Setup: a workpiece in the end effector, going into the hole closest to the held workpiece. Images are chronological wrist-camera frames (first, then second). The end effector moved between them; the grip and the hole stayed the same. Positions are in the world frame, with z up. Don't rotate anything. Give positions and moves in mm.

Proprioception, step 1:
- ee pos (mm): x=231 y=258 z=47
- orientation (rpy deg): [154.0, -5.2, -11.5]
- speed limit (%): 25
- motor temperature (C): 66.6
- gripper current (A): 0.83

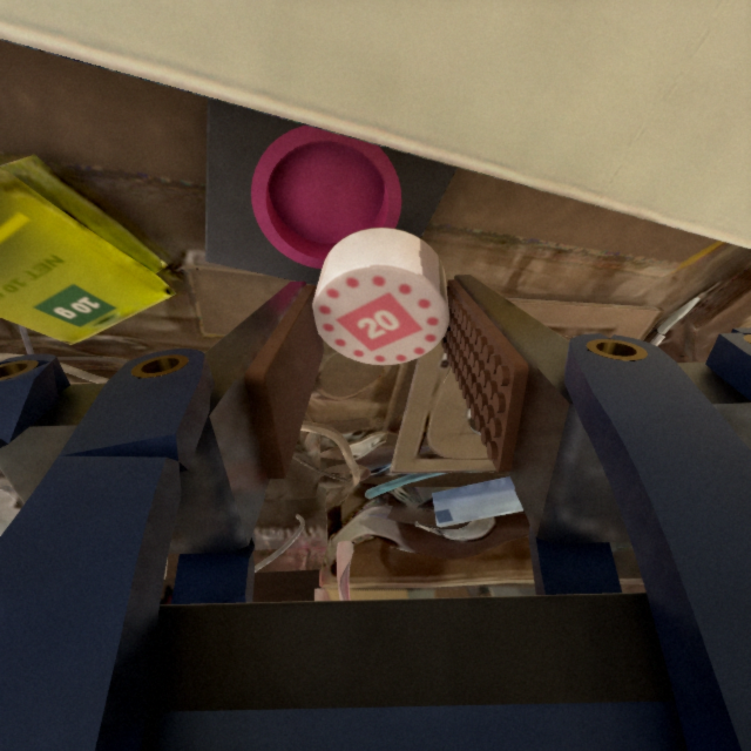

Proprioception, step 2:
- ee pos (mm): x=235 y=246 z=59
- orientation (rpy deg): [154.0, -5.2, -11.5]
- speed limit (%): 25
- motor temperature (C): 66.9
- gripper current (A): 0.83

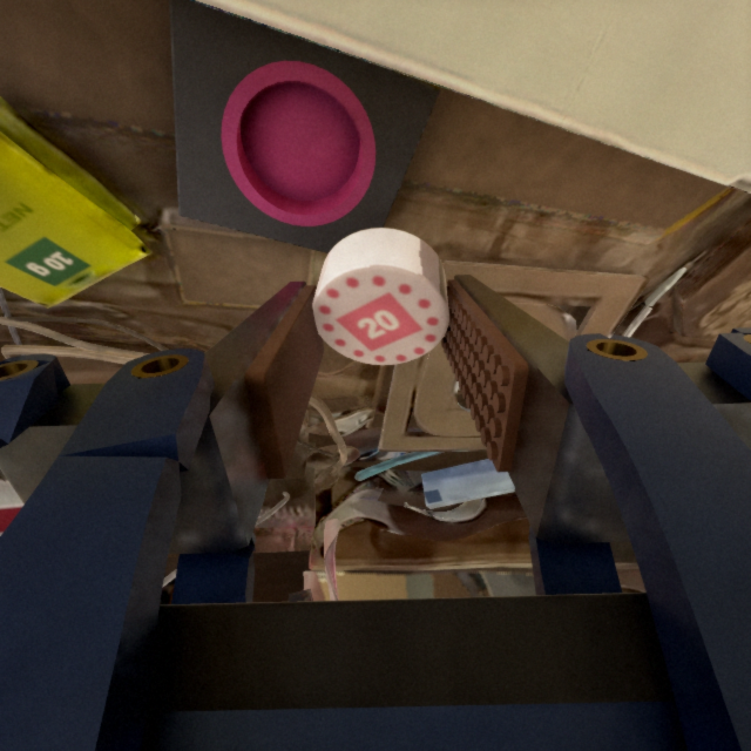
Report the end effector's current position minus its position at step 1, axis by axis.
x=4 y=-12 z=12
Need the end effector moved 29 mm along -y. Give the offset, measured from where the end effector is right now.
x=0 y=-29 z=0
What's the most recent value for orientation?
[154.0, -5.2, -11.5]
